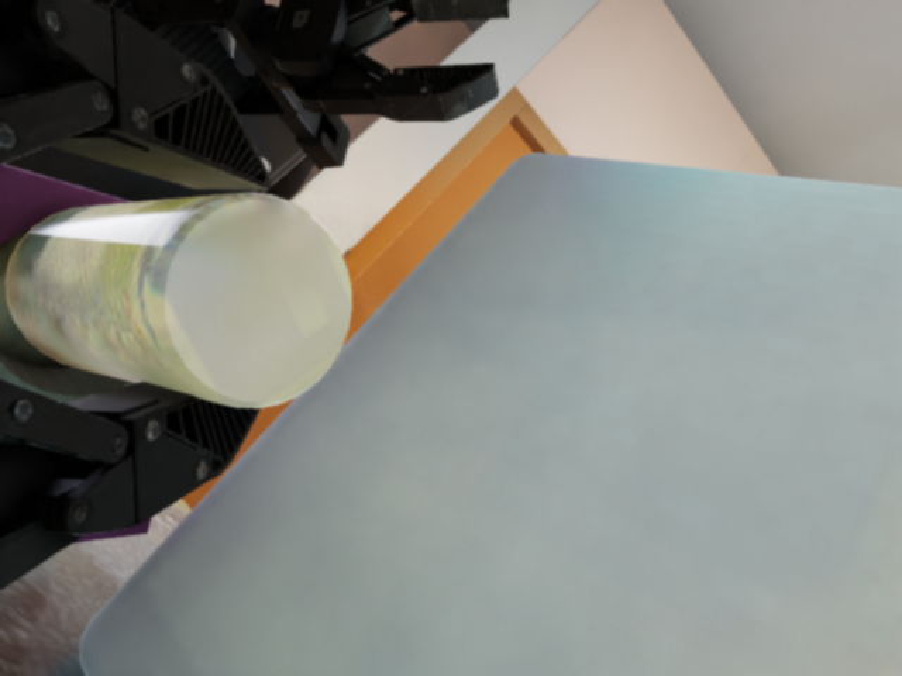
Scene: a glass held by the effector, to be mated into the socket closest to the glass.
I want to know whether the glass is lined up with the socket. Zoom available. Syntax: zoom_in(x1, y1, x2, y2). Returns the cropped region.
zoom_in(0, 70, 520, 590)
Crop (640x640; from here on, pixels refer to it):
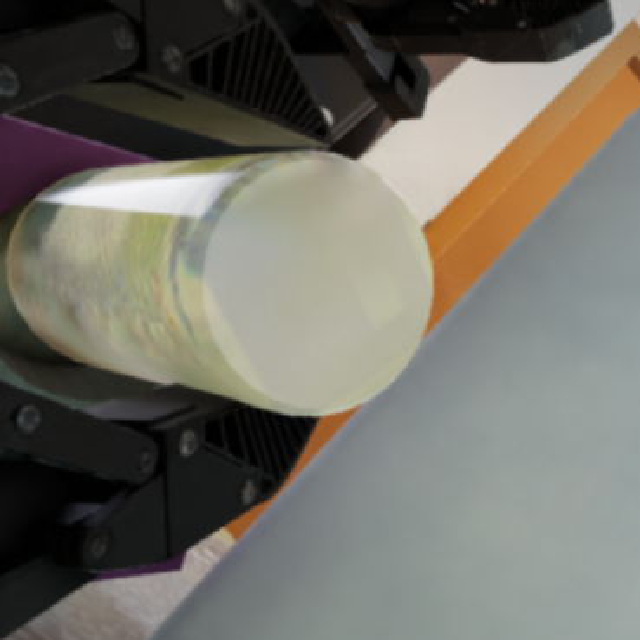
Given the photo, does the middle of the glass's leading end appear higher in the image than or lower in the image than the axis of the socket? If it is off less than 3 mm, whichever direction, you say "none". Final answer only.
higher
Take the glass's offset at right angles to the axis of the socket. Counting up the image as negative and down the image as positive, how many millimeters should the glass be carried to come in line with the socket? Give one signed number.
+12.4 mm
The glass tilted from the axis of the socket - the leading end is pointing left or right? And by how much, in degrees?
2.8° left
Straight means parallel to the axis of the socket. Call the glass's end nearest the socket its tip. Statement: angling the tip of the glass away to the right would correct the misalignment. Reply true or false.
true
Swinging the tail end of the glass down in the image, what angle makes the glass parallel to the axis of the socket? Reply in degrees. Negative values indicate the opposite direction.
10.9
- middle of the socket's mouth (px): [112, 305]
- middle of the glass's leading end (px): [134, 270]
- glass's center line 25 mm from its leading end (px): [160, 272]
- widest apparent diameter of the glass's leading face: 232 px
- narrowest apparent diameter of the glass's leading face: 203 px
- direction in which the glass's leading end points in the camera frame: [-0.73, -0.08, 0.67]
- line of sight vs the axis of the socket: 20.6°
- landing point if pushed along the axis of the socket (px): [127, 266]
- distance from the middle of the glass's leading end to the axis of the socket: 14.4 mm
